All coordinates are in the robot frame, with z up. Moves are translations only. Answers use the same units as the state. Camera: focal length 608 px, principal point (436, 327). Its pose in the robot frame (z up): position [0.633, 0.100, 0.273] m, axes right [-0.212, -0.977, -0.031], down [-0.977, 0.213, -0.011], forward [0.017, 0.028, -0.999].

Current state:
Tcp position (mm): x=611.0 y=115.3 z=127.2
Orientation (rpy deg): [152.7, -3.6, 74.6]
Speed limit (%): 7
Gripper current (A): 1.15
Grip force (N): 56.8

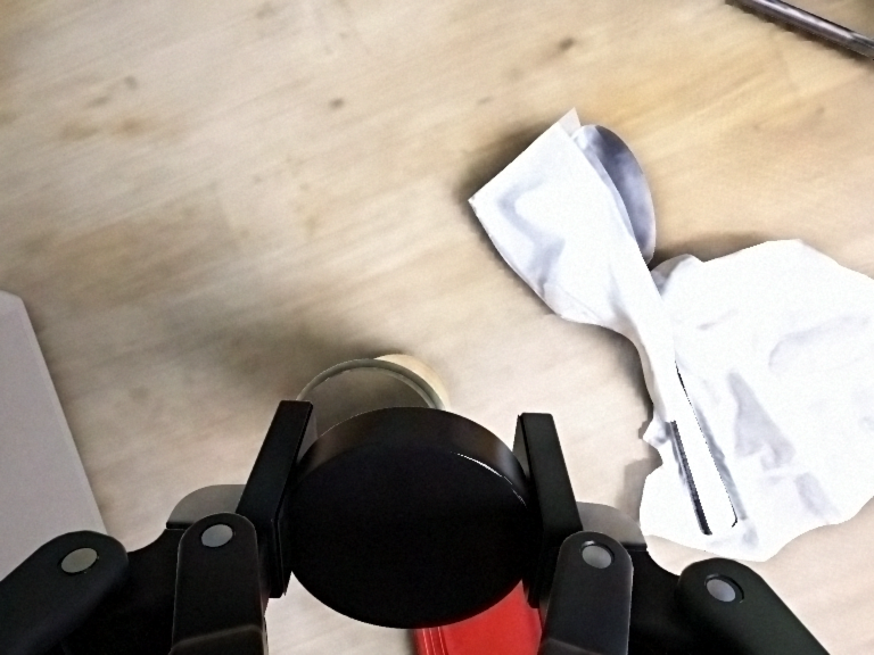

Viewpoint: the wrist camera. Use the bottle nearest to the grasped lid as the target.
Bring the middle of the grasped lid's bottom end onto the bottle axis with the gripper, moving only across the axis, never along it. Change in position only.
x=6.4 y=15.5 z=0.0
